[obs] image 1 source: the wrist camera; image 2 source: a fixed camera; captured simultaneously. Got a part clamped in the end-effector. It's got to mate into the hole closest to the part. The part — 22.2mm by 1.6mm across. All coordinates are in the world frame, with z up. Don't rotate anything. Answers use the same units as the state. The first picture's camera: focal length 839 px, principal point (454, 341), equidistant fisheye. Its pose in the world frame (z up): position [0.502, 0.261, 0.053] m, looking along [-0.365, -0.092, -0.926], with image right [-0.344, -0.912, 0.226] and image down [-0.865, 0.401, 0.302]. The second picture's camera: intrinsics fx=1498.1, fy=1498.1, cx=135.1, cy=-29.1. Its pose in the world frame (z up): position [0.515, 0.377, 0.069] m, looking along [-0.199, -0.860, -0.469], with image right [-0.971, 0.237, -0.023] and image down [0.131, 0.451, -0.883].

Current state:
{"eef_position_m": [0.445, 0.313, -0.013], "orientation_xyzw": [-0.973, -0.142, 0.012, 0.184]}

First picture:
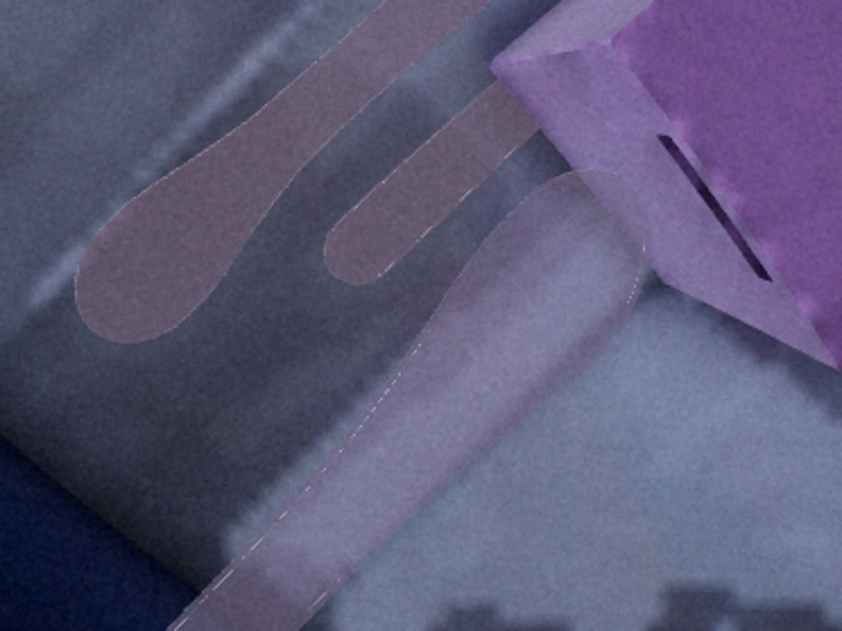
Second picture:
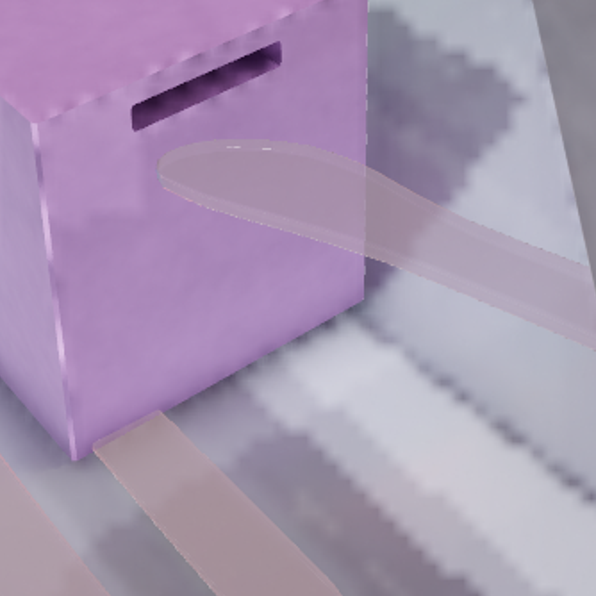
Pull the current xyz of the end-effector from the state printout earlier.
[0.445, 0.313, -0.013]
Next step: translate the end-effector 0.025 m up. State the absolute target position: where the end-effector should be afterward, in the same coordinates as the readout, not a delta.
[0.445, 0.313, 0.012]
